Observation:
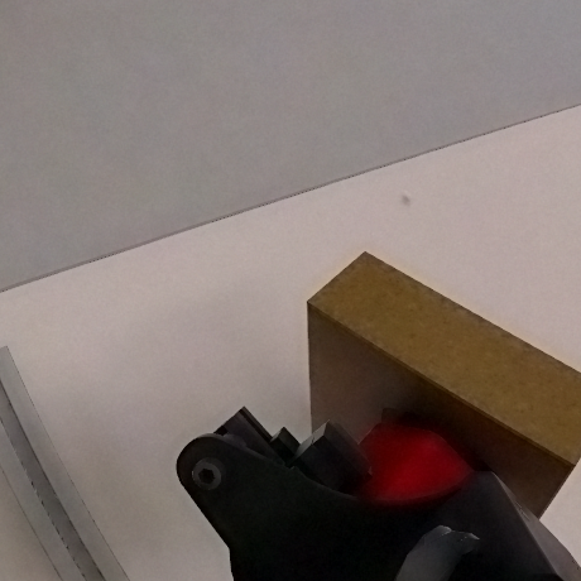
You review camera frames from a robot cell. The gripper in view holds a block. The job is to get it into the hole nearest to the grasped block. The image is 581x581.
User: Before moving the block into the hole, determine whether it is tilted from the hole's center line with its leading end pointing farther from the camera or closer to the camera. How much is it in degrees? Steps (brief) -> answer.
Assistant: Leading end at x=427, y=471
10 mm back along its center line: x=409, y=494
If it were straight, that would be at x=408, y=495
The difference has a component of 1.1 px closer to the camera
At about 1.37 px/mm, that's 1.1 / 1.37 = 0.8 mm
Its tail end leans asin(0.8 / 10) = 5° that way, so its leading end points farther from the camera
=> 5° farther

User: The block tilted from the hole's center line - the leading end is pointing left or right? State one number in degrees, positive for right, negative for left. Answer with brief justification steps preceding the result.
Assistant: Leading end at x=427, y=471
10 mm back along its center line: x=409, y=494
If it were straight, that would be at x=408, y=495
The difference has a component of 0.5 px right
At about 3.46 px/mm, that's 0.5 / 3.46 = 0.1 mm
Its tail end leans asin(0.1 / 10) = 1° that way, so its leading end points left
=> -1

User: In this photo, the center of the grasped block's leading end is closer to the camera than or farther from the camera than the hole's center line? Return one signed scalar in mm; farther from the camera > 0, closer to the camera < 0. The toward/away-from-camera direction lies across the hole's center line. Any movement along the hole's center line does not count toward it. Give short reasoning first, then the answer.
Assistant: Leading end at x=427, y=471, hole at x=435, y=461
Gap along the axis ≈ 5.7 mm
Pushed straight in, it lands at x=438, y=458
Its miss has a component of 4.8 px closer to the camera
Scale that way ≈ 1.52 px/mm
Offset = 4.8 / 1.52 = 3.2 mm
=> -3.2
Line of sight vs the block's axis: 59°
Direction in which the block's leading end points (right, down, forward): [0.56, -0.47, 0.68]
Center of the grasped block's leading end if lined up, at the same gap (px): x=424, y=475
